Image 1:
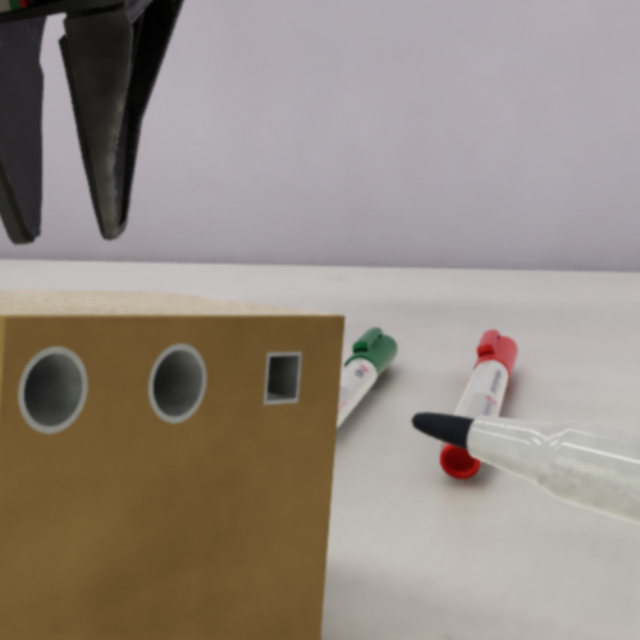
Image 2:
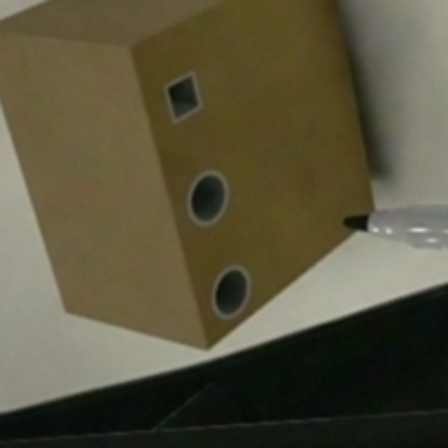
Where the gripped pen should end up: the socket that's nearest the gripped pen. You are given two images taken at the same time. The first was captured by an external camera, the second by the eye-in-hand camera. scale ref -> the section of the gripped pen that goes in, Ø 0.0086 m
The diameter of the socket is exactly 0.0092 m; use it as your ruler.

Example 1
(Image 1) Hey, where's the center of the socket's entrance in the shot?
[178, 383]
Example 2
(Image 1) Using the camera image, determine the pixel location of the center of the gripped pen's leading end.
[413, 419]
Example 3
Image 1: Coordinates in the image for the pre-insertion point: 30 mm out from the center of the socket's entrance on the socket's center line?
[366, 426]
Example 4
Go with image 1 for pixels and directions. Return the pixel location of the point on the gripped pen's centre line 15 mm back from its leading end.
[556, 456]
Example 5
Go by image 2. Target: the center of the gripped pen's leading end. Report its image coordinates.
[343, 222]
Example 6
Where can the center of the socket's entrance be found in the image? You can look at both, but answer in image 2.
[208, 198]
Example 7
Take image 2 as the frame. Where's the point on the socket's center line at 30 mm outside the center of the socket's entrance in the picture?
[329, 221]
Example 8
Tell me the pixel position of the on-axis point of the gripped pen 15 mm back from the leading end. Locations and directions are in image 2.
[412, 224]
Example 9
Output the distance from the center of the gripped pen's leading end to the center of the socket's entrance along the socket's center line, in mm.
34.8 mm
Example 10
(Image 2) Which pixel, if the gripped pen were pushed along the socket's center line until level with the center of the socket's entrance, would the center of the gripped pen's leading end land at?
[200, 195]
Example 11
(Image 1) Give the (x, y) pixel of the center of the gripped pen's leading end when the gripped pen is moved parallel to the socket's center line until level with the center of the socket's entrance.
[186, 371]
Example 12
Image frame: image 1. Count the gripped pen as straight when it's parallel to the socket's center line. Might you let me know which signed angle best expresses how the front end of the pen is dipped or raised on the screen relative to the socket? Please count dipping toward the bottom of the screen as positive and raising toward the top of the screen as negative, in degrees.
-3°
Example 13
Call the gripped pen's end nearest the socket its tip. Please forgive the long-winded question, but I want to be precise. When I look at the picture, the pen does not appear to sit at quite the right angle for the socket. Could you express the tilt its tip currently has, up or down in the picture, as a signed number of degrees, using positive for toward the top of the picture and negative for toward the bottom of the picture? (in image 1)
+3°
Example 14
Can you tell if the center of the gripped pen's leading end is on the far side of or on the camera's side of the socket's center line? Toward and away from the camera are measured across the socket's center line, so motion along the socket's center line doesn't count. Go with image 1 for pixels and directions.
far side
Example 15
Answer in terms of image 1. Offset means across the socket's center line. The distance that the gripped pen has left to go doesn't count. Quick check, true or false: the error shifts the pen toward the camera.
False
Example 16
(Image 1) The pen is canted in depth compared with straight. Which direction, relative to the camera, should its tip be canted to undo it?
Away from the camera
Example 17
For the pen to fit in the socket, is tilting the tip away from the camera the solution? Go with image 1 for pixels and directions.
Yes
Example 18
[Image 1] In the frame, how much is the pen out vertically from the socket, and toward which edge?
1.9 mm, toward the top edge
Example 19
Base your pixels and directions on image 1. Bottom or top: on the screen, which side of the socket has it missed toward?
top
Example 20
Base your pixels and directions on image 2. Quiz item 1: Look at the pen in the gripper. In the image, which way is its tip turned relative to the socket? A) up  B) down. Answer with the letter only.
B
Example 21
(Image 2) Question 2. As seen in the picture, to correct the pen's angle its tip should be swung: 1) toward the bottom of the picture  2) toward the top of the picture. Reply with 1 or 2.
2
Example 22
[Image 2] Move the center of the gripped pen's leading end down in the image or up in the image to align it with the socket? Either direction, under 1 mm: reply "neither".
neither
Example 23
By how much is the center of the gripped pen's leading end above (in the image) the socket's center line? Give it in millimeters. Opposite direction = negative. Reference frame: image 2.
0.2
